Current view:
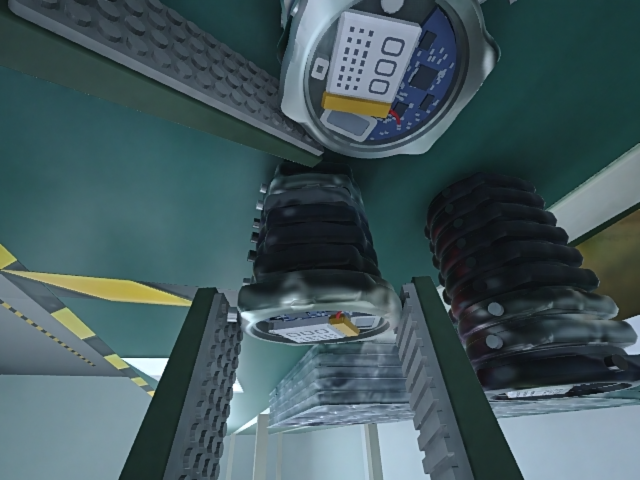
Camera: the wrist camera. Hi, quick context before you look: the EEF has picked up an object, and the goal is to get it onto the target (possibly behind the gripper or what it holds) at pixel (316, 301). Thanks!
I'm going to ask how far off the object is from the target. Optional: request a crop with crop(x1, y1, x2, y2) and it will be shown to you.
crop(200, 120, 490, 410)
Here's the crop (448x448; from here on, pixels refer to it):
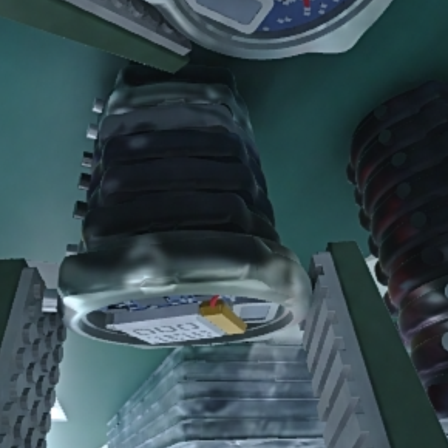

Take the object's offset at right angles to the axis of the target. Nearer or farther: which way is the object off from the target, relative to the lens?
Nearer

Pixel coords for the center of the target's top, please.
(180, 279)

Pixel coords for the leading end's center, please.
(184, 273)

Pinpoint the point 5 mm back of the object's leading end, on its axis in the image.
(185, 300)

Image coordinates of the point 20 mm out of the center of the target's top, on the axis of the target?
(182, 376)

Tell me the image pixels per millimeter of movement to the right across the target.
4.6

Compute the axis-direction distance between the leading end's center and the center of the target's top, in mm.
4.6 mm

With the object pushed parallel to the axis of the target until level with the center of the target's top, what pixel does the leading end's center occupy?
(183, 251)
